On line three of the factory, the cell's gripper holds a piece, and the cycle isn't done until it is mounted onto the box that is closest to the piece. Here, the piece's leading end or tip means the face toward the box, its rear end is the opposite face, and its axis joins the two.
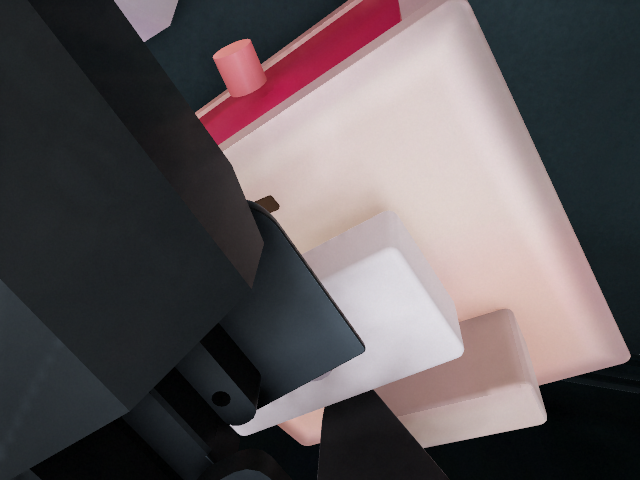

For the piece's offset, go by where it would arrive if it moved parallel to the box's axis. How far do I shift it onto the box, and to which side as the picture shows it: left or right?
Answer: 13.1 mm to the right

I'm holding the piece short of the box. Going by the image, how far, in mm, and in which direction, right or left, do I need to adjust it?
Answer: 13.1 mm, right

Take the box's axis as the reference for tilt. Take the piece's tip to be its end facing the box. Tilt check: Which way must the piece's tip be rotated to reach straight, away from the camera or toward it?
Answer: The tip must be rotated 8° toward the camera.

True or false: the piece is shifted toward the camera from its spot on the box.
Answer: True

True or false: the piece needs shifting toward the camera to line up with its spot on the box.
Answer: False
